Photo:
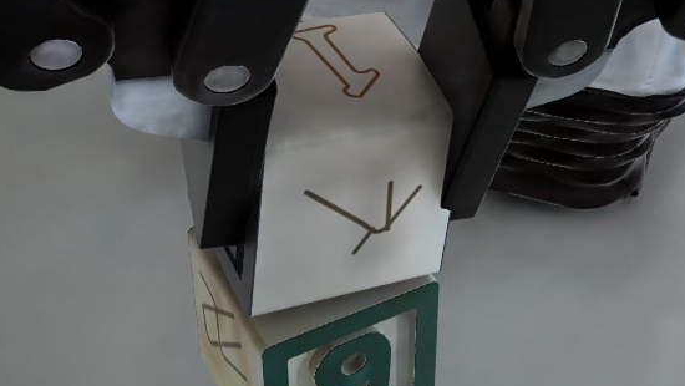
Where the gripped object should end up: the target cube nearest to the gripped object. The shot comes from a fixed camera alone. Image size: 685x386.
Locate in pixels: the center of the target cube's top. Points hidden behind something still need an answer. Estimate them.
[311, 252]
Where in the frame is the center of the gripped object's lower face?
[311, 235]
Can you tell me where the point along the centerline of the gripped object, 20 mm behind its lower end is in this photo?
[320, 129]
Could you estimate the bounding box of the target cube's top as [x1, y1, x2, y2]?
[185, 171, 441, 350]
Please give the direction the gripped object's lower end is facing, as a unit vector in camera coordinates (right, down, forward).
[-0.15, 0.86, 0.49]
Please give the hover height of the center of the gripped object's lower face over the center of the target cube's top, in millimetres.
3.6
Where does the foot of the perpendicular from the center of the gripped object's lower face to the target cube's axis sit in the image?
[310, 235]
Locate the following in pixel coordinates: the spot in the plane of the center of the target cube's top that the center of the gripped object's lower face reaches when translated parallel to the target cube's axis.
[312, 252]
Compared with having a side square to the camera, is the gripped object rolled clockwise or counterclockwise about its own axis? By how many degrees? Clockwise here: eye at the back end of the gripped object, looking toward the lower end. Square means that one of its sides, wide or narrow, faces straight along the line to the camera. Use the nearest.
24.1 degrees counterclockwise
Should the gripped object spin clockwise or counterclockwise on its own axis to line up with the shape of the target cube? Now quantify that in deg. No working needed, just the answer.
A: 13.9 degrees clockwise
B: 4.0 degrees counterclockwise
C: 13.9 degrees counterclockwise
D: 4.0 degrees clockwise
B
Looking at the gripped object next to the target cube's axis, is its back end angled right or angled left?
right
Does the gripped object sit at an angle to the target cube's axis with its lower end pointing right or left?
left
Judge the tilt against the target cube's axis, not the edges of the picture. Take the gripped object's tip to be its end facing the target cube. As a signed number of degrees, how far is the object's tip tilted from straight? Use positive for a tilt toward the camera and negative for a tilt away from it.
+1.7°
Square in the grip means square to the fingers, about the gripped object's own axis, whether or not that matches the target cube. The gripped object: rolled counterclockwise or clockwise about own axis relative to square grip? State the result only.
counterclockwise
